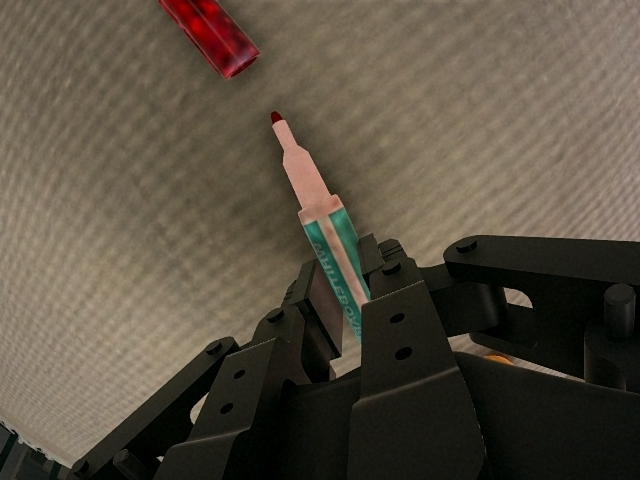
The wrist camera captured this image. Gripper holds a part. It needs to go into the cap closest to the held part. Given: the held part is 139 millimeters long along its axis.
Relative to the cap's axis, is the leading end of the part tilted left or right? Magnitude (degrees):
11° right
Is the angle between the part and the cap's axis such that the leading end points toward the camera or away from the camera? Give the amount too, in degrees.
18° away
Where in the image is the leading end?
(273, 112)
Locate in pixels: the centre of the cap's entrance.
(244, 66)
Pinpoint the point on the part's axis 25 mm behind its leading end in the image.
(302, 172)
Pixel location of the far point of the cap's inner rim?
(245, 68)
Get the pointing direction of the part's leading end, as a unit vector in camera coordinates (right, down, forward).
[-0.43, -0.90, -0.12]
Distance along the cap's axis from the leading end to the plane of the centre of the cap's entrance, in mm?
19.7 mm
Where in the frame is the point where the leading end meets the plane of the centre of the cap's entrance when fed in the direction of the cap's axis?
(240, 71)
